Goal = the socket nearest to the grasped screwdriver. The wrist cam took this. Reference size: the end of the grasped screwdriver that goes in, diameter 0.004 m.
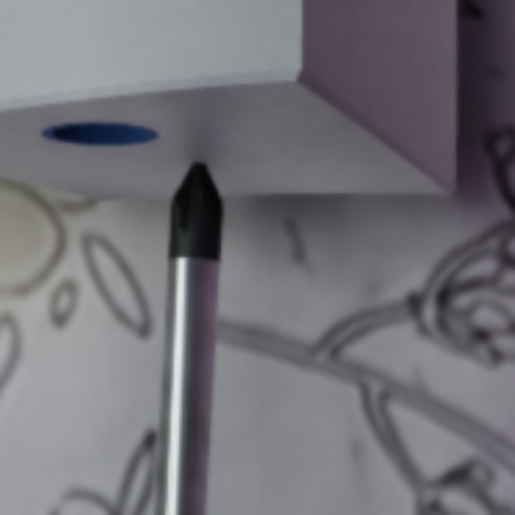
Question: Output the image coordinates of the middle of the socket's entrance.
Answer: (99, 134)
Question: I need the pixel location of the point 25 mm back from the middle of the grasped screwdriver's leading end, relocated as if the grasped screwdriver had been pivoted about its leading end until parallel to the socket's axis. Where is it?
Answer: (188, 486)
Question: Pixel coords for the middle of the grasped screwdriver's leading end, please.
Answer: (199, 164)
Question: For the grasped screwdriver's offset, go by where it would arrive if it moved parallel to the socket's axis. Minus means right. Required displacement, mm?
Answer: 7.1 mm
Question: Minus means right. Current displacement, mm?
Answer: -7.1 mm
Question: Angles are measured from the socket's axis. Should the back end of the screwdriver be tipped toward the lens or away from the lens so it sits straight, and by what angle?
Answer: Away from the lens, 4°
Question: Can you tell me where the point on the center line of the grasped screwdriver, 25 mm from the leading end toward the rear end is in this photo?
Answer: (181, 487)
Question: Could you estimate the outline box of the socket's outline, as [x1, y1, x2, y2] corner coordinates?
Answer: [52, 124, 147, 143]
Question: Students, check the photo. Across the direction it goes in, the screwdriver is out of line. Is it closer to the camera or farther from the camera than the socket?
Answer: Farther
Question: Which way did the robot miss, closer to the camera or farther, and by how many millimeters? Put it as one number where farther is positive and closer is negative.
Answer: +8.9 mm
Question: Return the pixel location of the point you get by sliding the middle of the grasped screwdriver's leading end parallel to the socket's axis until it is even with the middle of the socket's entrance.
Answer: (199, 160)
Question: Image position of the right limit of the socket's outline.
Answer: (148, 135)
